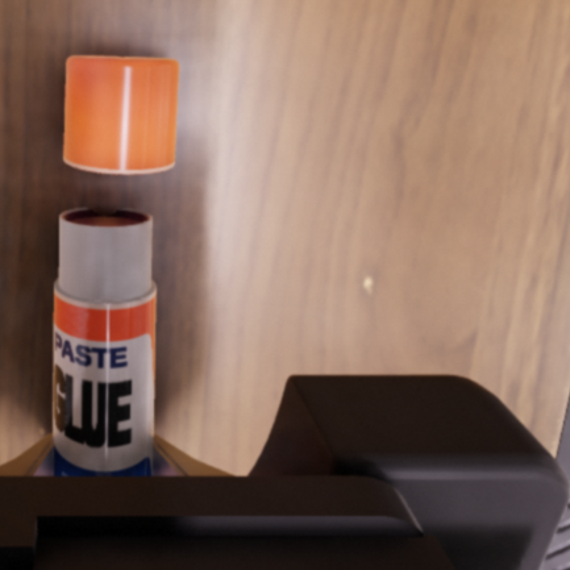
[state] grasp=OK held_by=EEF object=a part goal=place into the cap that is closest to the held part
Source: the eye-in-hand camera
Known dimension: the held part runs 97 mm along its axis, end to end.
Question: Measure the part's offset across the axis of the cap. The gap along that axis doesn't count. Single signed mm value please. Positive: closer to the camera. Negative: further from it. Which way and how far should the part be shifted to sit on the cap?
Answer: 3.8
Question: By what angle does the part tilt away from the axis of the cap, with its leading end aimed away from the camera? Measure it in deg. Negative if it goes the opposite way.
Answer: 6.5
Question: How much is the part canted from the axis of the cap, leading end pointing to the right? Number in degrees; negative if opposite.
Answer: -1.4
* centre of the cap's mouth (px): (118, 160)
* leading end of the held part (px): (105, 215)
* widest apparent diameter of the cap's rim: 103 px
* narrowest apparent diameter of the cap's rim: 23 px
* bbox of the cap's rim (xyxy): [68, 150, 170, 173]
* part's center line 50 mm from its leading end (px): (103, 401)
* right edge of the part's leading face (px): (152, 216)
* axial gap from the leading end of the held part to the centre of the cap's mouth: 15.6 mm
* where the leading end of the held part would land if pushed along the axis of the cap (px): (107, 157)
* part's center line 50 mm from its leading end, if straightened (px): (99, 388)
